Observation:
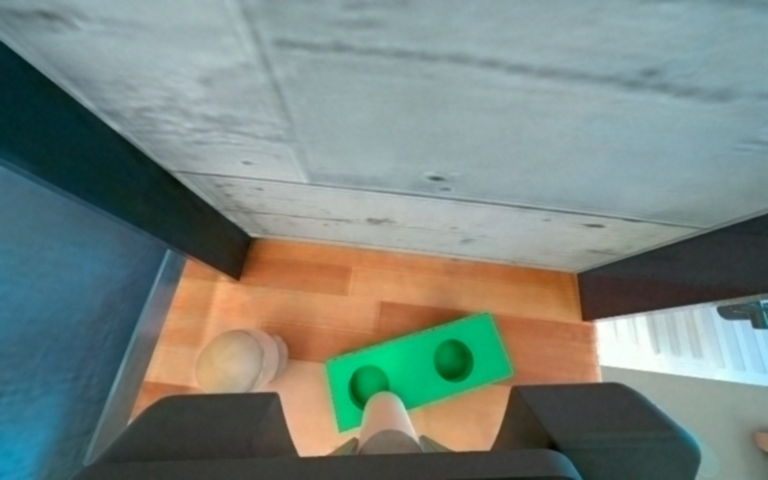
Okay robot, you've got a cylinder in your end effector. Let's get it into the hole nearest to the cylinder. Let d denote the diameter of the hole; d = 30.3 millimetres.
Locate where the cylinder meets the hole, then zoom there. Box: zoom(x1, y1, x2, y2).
zoom(280, 300, 460, 480)
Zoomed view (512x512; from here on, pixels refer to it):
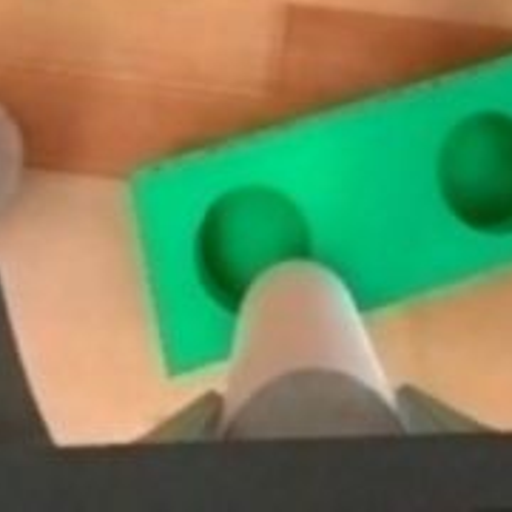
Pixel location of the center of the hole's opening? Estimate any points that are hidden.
[252, 248]
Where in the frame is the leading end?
[297, 327]
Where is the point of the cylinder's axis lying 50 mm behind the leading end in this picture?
[305, 394]
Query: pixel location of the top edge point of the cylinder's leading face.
[297, 259]
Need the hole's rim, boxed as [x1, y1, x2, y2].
[193, 184, 311, 316]
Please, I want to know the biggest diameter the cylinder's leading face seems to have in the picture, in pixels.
138 px
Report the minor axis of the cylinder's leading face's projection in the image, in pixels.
119 px
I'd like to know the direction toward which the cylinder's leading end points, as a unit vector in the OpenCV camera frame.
[-0.03, 0.34, 0.94]
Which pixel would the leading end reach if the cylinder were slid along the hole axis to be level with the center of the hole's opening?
[297, 324]
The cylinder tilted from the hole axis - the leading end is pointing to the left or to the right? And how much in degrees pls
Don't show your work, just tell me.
Left, 1 degree
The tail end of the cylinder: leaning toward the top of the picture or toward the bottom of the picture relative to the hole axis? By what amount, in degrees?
Up, 1 degree
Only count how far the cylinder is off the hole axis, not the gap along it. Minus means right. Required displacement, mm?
11.5 mm
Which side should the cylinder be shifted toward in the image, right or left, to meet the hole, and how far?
Left, 11.5 mm
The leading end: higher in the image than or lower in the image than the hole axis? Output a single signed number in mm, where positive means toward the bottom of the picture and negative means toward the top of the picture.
17.0
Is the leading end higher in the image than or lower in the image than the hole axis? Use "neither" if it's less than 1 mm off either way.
Lower
